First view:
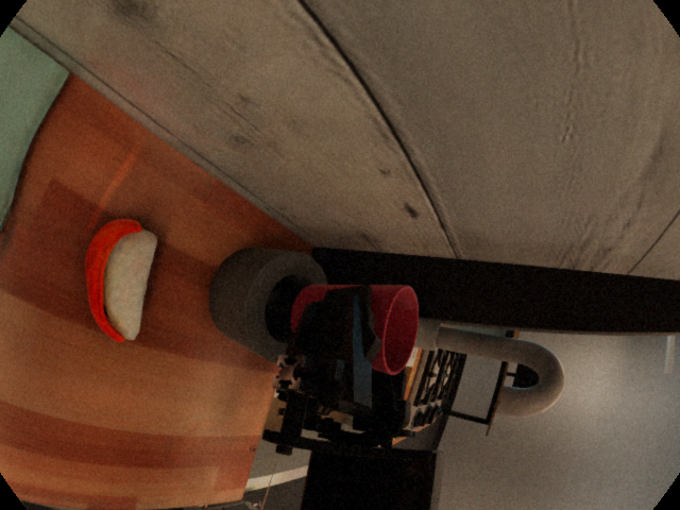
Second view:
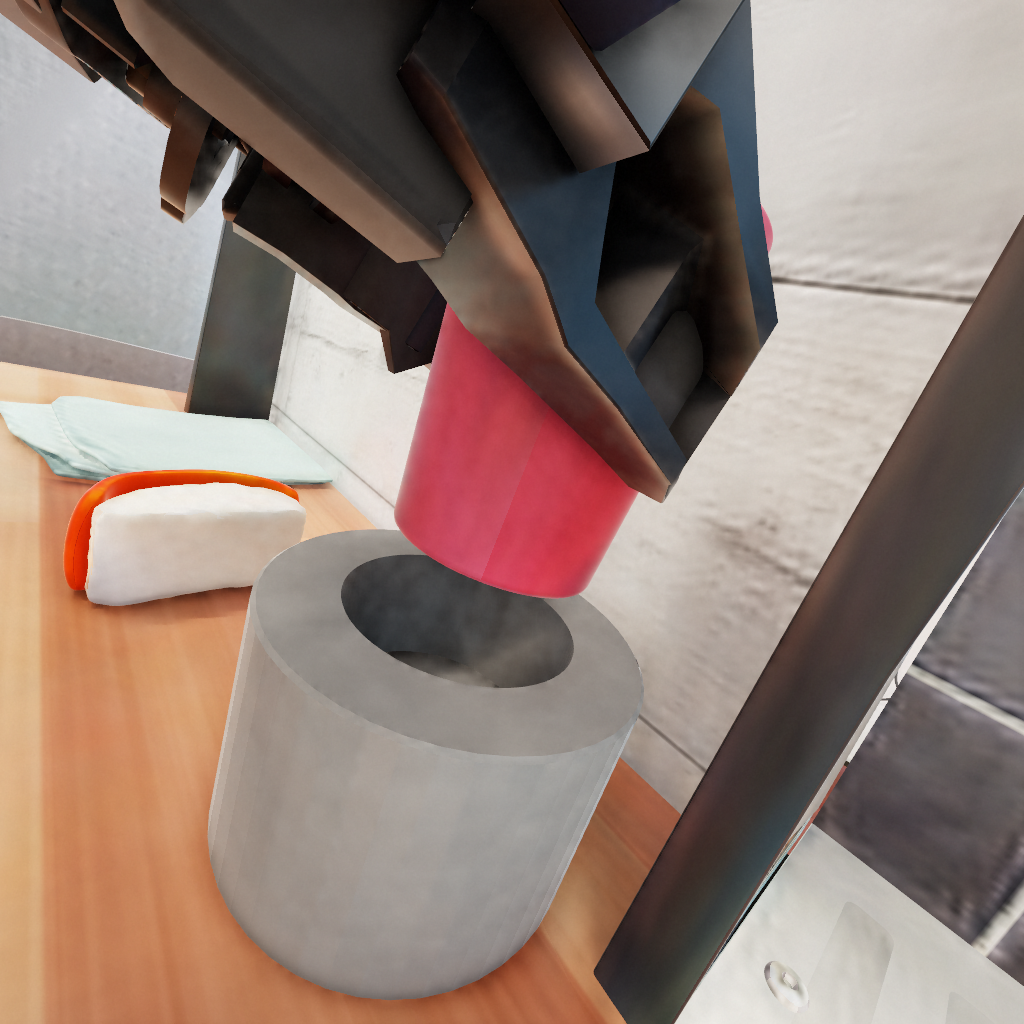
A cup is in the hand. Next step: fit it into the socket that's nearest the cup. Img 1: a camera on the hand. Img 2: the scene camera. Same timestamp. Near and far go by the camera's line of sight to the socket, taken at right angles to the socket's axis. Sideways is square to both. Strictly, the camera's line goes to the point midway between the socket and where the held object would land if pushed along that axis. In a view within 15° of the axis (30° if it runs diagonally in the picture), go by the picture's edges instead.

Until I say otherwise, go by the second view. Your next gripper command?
Tilt the cup's back end 3° left and 2° toward the camera, pivoting on its leading end. Then push it straight in.
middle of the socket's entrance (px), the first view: (293, 309)
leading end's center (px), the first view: (311, 314)
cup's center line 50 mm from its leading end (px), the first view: (394, 329)
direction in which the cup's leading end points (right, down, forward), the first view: [-0.82, -0.02, 0.58]
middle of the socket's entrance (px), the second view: (462, 608)
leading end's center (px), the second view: (491, 548)
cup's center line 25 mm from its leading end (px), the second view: (547, 405)
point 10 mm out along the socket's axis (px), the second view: (478, 558)
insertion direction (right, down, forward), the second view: [-0.31, 0.91, 0.27]
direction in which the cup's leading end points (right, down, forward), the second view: [-0.36, 0.91, 0.22]
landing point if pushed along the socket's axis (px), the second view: (469, 614)
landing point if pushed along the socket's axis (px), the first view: (295, 309)
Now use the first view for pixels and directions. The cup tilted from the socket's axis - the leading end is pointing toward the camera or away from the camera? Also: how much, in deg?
toward, 1°
